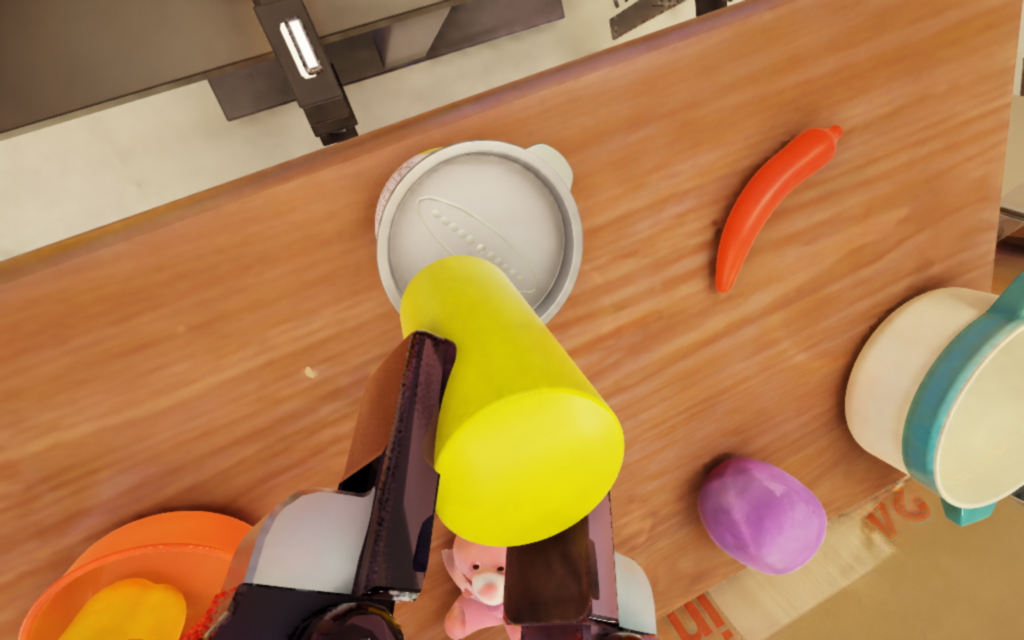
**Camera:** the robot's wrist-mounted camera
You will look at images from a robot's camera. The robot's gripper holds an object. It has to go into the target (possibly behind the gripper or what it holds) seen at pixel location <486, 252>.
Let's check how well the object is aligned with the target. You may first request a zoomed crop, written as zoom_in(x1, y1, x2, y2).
zoom_in(230, 100, 690, 560)
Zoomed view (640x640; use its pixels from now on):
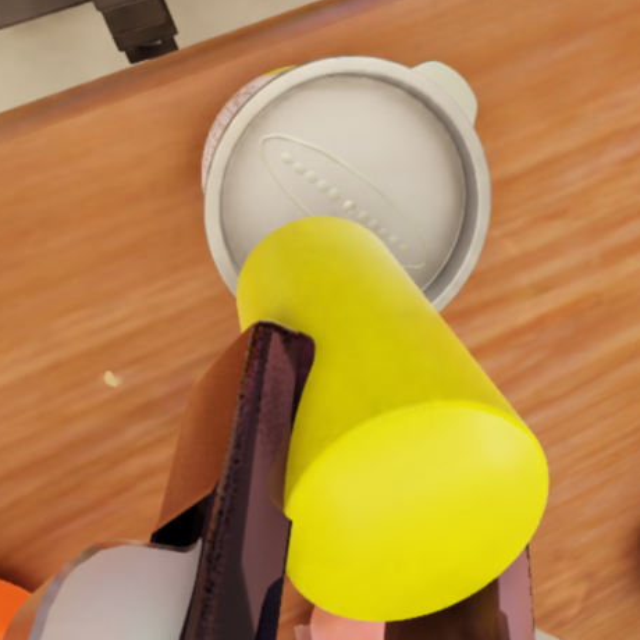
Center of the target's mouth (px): [357, 212]
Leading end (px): [319, 293]
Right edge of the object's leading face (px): [397, 286]
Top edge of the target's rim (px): [354, 72]
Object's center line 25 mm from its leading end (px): [348, 360]
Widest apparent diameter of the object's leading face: 163 px
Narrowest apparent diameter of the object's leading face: 145 px
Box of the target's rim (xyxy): [222, 73, 478, 335]
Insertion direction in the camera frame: [-0.29, -0.31, 0.90]
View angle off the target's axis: 17.6°
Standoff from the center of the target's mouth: 28.1 mm
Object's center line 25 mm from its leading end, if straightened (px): [351, 342]
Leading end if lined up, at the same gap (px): [393, 240]
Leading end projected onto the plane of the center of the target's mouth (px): [295, 255]

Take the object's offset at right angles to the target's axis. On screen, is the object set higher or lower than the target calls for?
lower

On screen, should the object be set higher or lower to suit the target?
higher

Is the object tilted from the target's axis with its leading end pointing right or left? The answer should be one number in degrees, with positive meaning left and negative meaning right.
-0.9

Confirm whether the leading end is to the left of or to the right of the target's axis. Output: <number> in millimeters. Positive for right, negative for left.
-14.3

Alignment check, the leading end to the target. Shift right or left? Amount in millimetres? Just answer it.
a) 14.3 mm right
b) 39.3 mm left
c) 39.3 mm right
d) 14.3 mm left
a

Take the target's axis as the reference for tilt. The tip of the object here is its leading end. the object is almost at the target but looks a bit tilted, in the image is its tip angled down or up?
its tip is angled up.

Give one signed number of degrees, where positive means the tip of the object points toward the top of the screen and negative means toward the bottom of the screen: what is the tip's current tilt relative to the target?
6.8
